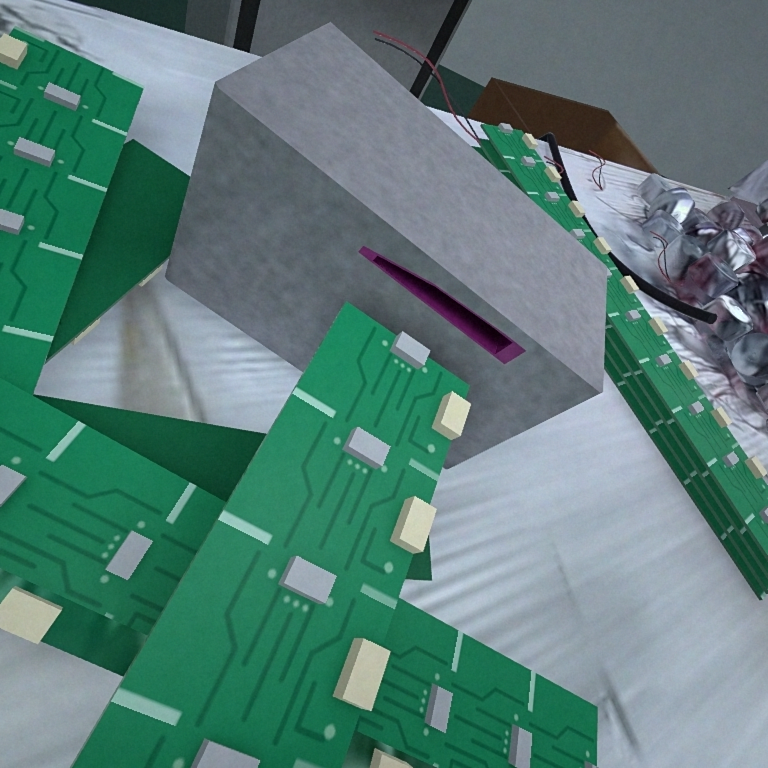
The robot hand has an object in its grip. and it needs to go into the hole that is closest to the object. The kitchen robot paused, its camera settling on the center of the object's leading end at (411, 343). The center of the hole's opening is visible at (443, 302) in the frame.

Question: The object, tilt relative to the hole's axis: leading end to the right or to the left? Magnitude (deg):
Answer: 0 degrees
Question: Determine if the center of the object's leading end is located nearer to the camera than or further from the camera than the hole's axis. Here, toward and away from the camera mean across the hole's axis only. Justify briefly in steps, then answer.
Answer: Leading end at (411, 343), hole at (443, 302)
Gap along the axis ≈ 7.8 mm
Pushed straight in, it lands at (422, 319)
Its miss has a component of 24.1 px further from the camera
Scale that way ≈ 3.82 px/mm
Offset = 24.1 / 3.82 = 6.3 mm
=> further
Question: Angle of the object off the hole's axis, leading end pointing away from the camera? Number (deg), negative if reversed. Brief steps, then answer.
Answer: If it were straight, the object would be seen about 45° from end-on
It's seen about 52° from end-on
Its rear end leans 52 - 45 = 7° further from the camera, so its leading end points nearer to the camera
=> -7
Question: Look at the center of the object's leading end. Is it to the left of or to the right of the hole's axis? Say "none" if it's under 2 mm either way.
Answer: left
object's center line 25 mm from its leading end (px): (364, 450)
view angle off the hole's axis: 39 degrees
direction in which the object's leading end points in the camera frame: [0.35, -0.77, 0.53]
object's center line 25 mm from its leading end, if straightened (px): (368, 441)
